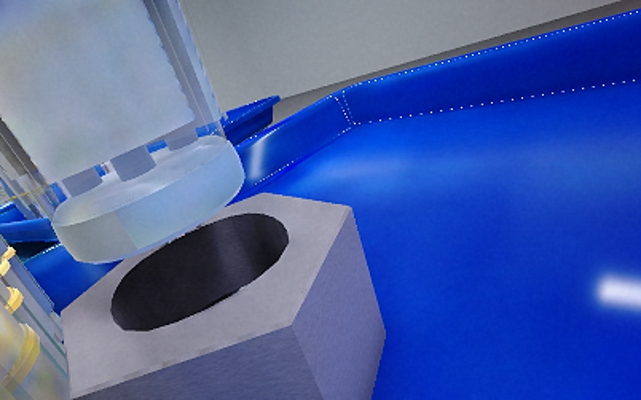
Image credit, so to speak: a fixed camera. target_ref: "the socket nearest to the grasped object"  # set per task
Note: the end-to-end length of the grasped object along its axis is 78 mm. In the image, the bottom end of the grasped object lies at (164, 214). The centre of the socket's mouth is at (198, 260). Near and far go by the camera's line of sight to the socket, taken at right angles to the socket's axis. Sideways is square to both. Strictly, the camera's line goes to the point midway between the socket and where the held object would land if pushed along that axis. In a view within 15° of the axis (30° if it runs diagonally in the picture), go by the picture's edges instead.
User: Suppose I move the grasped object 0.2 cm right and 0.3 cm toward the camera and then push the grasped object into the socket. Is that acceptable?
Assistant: Not yet. That move goes the wrong way. Move the grasped object 0.2 cm right and 0.3 cm away from the camera. Then slide it straight in.
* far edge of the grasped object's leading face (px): (155, 197)
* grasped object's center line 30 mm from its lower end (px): (74, 54)
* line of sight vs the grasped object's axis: 76°
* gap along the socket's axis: 1.4 cm
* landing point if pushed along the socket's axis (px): (194, 268)
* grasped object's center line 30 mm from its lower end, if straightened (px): (75, 53)
